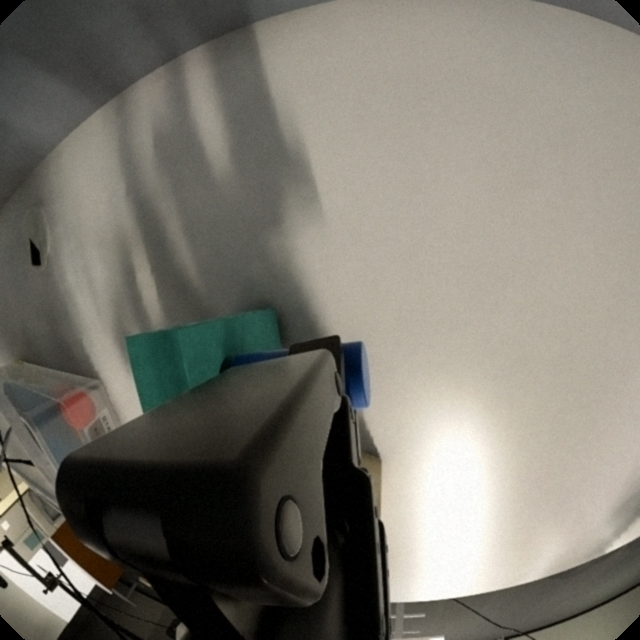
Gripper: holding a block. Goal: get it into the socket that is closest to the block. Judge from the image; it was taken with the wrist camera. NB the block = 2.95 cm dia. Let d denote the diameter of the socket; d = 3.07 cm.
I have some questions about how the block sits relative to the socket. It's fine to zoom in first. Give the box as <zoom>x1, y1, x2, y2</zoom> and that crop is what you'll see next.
<zoom>160, 270, 390, 500</zoom>
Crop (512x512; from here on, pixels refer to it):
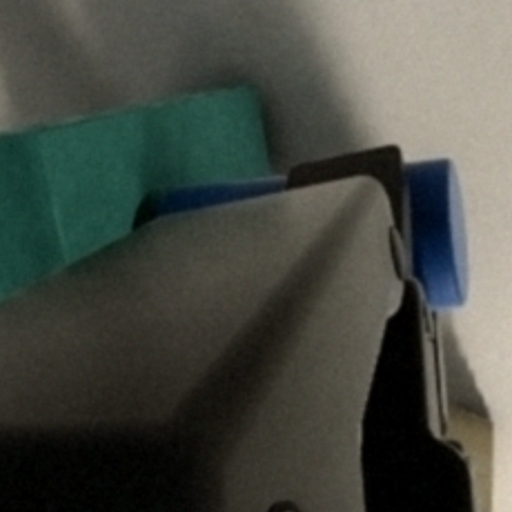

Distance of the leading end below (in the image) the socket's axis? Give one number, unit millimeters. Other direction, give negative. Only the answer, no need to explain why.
-0.1

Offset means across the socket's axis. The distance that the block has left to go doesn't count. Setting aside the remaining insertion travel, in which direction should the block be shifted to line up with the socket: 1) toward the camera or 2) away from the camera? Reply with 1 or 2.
1

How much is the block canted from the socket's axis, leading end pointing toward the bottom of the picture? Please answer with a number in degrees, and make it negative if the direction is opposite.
0

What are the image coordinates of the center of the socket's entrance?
[169, 254]

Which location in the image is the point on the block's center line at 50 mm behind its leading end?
[409, 237]

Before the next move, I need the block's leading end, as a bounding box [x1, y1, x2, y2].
[148, 187, 214, 319]

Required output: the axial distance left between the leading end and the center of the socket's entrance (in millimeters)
2.6 mm

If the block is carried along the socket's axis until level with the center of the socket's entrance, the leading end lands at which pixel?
[174, 253]
